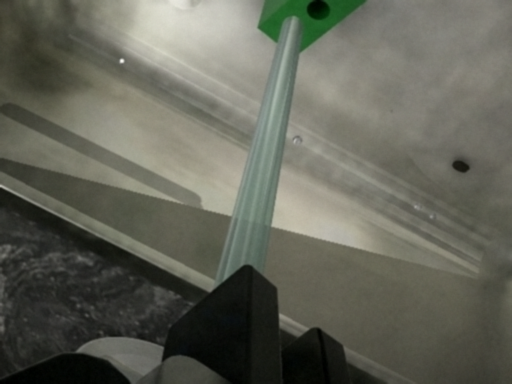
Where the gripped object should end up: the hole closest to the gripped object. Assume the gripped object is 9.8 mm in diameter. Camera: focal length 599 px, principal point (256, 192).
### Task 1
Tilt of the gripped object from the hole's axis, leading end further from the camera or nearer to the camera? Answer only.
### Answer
Further
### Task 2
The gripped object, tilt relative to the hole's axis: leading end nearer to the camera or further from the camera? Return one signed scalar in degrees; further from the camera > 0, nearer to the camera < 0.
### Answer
21
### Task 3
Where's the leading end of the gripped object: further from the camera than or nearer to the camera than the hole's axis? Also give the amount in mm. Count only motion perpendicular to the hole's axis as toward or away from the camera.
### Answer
3.7 mm nearer
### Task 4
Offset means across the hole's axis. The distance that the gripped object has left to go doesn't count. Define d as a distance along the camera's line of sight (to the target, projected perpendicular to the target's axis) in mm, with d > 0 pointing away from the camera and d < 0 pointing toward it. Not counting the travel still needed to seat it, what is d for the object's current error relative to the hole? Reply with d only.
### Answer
-3.7
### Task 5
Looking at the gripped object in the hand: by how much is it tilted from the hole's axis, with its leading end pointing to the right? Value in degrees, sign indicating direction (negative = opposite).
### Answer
-1
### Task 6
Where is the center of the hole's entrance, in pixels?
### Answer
(318, 10)
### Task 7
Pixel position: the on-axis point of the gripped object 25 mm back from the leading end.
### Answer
(288, 45)
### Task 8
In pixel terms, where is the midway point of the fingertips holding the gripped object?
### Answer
(249, 338)
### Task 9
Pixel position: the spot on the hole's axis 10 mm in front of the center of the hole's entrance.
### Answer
(315, 23)
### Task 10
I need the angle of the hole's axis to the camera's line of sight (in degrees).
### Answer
37
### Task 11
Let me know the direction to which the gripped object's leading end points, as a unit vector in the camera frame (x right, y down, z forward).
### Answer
[0.12, -0.54, 0.83]
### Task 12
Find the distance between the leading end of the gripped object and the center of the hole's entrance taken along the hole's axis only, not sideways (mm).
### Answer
20.5
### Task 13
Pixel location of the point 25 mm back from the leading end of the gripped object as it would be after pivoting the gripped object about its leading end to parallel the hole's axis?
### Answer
(284, 63)
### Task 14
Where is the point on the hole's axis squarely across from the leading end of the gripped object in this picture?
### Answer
(313, 37)
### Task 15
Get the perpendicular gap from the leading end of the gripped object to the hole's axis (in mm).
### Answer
10.8
